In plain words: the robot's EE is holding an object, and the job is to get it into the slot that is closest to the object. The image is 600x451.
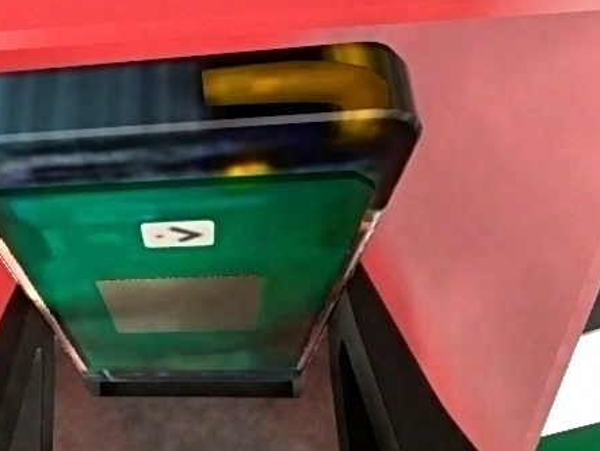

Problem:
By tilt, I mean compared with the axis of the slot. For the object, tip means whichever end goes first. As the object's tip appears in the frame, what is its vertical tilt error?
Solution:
Tip tilted down
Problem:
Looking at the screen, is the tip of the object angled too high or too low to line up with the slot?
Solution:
Too low
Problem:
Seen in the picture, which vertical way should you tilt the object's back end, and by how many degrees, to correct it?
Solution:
Down, 3°
